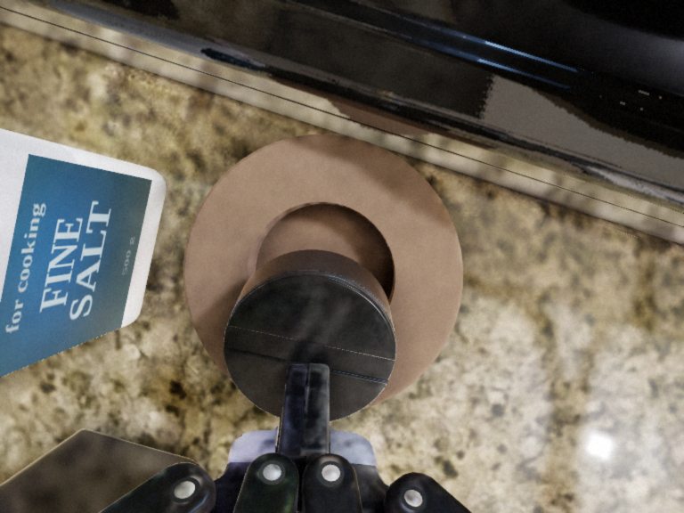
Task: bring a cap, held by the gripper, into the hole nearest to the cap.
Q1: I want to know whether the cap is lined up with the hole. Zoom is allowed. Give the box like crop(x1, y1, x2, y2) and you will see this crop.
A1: crop(160, 20, 550, 410)
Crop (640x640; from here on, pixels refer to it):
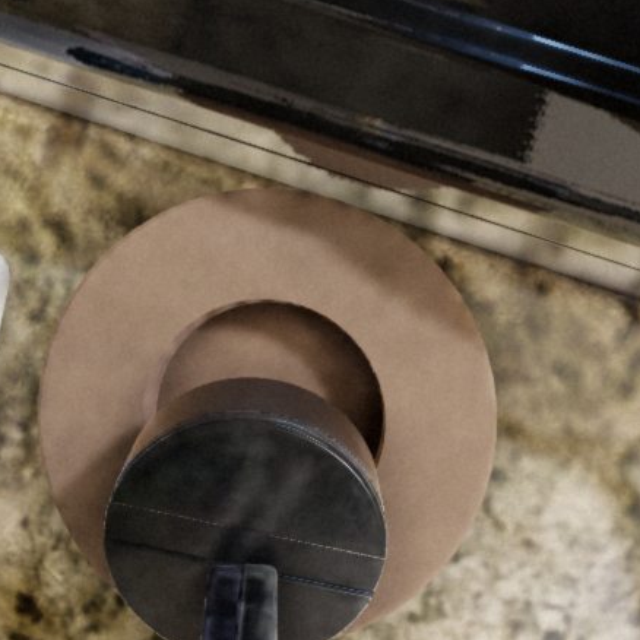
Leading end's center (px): [251, 494]
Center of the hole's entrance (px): [262, 422]
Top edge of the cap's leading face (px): [248, 375]
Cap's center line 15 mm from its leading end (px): [246, 531]
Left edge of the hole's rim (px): [141, 421]
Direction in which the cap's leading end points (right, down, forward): [0.01, -0.37, 0.93]

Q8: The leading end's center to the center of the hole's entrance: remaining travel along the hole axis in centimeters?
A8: Hard to tell when looking along the axis: probably 0.00 to 1.40 cm. A look from the side would help.
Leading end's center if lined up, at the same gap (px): [257, 426]
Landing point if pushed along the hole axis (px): [256, 486]

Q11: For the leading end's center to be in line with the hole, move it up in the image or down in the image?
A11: Up

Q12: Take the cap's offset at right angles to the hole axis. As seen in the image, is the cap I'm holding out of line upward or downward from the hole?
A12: downward

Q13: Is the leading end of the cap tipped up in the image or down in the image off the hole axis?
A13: Up

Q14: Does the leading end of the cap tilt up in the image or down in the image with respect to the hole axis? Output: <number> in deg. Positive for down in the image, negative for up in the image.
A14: -18.2

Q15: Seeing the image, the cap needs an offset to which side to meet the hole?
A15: The right

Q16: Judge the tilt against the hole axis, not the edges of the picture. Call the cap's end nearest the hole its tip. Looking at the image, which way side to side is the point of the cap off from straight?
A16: Left

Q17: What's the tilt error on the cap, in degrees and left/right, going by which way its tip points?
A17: 3.2° left
